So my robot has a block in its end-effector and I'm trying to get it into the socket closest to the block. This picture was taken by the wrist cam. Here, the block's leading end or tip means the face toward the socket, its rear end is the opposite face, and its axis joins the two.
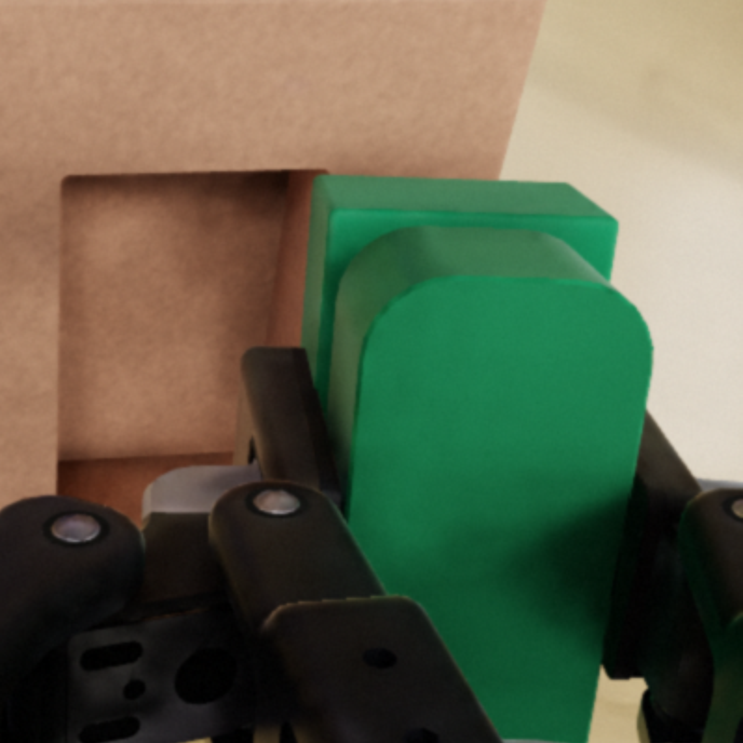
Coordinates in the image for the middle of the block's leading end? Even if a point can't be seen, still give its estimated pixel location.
(416, 423)
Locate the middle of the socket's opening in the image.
(178, 374)
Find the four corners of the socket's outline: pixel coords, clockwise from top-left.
(60, 175), (330, 168), (270, 528), (55, 541)
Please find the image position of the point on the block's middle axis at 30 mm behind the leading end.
(462, 525)
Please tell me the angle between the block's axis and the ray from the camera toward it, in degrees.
24°
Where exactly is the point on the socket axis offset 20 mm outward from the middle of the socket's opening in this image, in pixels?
(202, 477)
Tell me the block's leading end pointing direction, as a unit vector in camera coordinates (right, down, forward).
[0.02, -0.36, 0.93]
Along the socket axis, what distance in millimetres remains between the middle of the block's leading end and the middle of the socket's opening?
18 mm
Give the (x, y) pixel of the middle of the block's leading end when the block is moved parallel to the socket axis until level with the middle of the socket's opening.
(379, 332)
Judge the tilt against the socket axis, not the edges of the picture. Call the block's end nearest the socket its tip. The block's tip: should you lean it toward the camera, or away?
toward
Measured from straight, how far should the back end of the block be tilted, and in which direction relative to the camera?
23°, away from the camera
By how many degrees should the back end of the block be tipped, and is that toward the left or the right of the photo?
2°, toward the right.
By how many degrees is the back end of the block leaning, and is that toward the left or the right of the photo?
2°, toward the left.
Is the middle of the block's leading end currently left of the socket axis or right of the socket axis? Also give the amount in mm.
Right, 28 mm
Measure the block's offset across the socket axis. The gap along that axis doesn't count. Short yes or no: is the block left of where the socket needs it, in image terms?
No
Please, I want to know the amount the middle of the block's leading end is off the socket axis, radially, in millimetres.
28 mm
